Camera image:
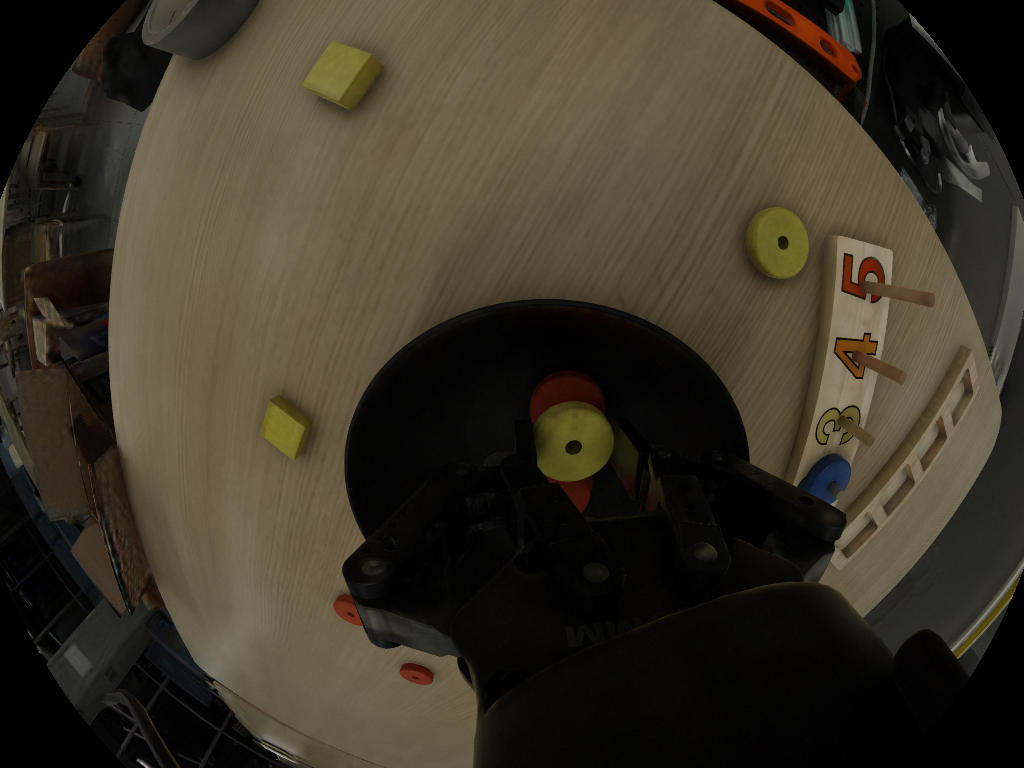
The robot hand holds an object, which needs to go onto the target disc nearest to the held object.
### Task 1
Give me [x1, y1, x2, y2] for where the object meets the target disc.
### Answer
[490, 350, 650, 510]
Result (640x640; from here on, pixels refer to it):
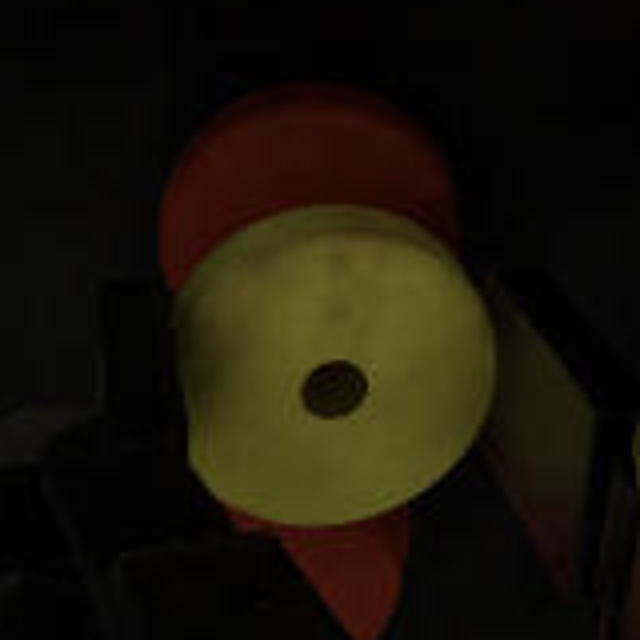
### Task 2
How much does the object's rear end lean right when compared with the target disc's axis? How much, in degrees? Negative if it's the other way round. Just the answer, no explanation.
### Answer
+7.8
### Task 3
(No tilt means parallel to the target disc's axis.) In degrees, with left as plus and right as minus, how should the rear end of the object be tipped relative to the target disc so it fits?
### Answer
+7.8°
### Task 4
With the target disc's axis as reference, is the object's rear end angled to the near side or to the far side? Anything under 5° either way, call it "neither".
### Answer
neither
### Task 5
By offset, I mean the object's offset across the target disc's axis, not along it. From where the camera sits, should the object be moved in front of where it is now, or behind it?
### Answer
in front
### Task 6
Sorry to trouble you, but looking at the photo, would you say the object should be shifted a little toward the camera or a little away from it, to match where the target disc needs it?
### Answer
toward
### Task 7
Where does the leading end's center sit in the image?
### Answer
(319,348)
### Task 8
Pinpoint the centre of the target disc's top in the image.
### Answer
(312,248)
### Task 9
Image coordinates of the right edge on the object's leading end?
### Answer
(476,320)
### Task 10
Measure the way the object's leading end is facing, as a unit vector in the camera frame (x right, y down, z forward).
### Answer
[-0.04, -0.35, 0.93]
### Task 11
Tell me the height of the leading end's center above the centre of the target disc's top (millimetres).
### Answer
13.2 mm
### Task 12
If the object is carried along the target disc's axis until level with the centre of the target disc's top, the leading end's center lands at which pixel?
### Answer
(314,298)
